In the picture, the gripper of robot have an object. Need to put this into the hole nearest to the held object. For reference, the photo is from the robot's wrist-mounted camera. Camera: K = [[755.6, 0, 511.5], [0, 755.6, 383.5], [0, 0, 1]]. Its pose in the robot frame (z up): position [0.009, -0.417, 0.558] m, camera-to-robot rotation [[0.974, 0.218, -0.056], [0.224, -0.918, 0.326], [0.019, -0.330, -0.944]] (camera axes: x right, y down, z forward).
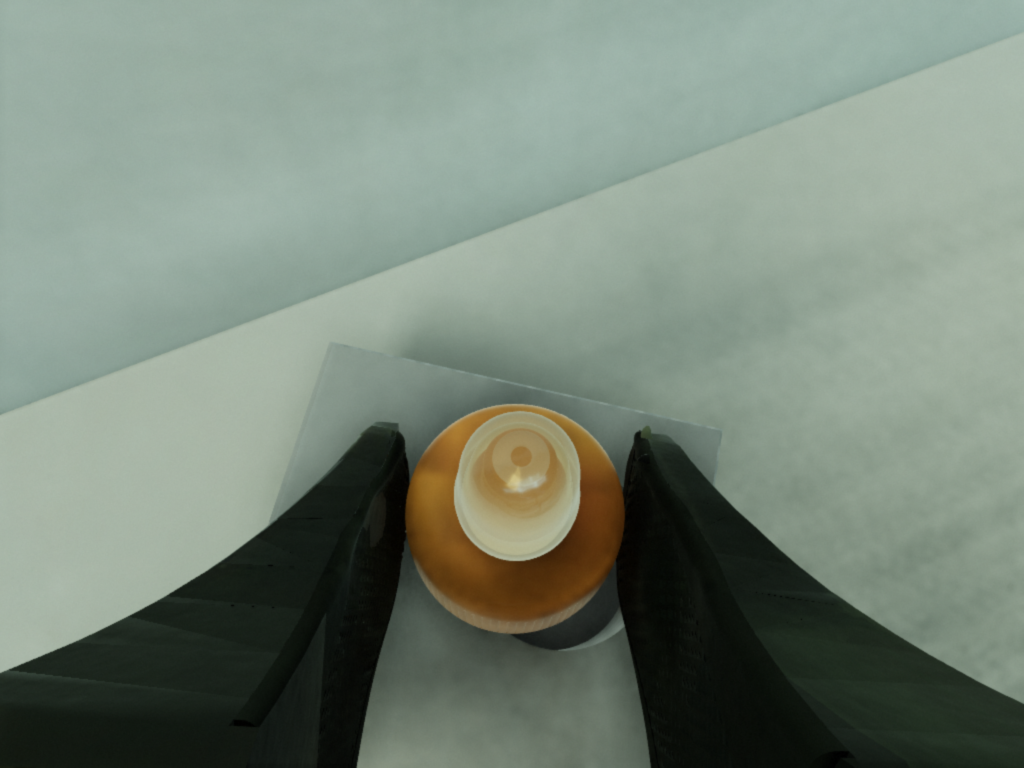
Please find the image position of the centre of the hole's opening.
x=560, y=552
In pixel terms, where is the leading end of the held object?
x=513, y=525
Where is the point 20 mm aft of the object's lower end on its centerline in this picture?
x=514, y=499
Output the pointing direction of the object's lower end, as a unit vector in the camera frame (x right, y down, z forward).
[-0.01, 0.35, 0.94]
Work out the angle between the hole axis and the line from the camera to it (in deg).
8
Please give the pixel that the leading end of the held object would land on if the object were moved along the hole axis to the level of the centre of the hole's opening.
x=511, y=540
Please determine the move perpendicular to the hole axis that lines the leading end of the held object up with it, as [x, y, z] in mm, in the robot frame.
[9.2, 0.0, 0.0]
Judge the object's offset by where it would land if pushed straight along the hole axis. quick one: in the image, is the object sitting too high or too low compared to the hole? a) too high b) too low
a
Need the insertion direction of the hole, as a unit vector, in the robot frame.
[0.00, 0.00, -1.00]
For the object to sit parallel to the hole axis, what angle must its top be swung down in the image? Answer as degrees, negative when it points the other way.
+1
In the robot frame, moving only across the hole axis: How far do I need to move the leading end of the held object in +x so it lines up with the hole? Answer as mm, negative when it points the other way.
+9
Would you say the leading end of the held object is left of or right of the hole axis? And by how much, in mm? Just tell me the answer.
9 mm left
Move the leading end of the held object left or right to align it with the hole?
Right
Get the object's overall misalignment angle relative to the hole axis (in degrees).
2
